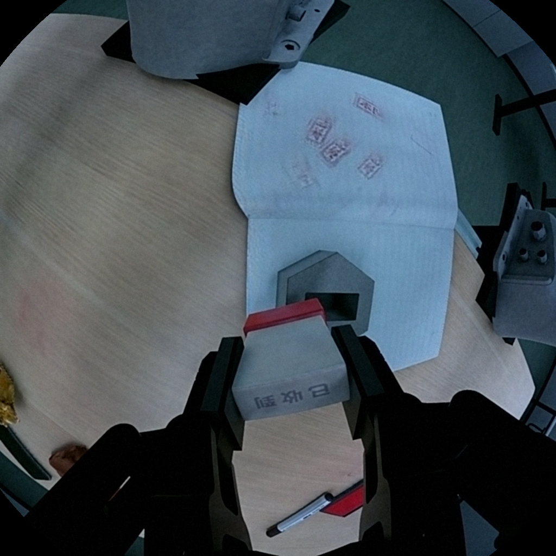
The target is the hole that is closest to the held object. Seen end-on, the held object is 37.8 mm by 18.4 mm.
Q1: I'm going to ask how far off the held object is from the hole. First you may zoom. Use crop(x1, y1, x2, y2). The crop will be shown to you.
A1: crop(120, 260, 390, 530)
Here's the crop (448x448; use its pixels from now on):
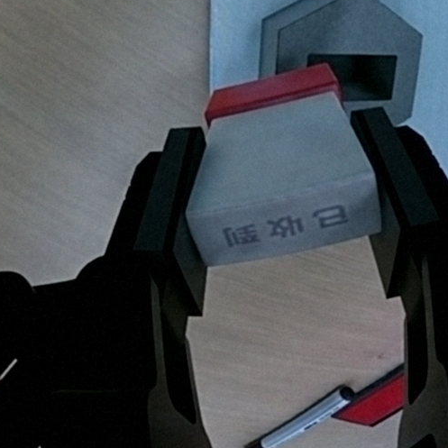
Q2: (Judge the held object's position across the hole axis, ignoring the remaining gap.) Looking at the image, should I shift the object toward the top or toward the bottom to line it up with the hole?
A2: Shift it toward the top of the image.
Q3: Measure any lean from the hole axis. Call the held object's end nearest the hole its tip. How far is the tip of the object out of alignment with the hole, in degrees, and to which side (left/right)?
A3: 11 degrees, right
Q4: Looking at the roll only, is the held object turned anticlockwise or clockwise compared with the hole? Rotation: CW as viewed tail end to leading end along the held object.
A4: Anticlockwise
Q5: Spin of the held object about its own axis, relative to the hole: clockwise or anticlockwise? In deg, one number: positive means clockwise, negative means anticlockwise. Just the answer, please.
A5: -18
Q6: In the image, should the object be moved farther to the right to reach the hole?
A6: Yes
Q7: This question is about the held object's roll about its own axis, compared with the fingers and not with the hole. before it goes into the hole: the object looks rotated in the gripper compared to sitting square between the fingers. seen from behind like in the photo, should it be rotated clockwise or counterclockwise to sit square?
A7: clockwise
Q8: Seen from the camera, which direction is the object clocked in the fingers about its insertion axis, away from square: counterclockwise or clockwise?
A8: counterclockwise
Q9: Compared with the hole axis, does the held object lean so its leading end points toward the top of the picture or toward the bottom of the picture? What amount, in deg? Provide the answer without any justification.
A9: Up, 1 degree
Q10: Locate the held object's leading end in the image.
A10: (276, 102)
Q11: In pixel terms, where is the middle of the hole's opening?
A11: (352, 78)
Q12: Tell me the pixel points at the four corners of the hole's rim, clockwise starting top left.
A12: (307, 53), (397, 55), (391, 100), (303, 102)
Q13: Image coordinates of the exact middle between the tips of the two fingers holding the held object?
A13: (280, 167)
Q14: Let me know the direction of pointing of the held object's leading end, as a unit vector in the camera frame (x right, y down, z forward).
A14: [0.01, -0.17, 0.99]
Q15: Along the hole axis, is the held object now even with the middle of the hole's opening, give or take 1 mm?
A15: No
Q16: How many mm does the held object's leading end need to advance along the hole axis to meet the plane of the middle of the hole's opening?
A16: 19.7 mm
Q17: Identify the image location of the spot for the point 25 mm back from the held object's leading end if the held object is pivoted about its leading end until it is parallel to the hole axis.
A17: (296, 132)
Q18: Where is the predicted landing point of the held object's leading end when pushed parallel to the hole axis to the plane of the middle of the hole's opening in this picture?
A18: (264, 85)
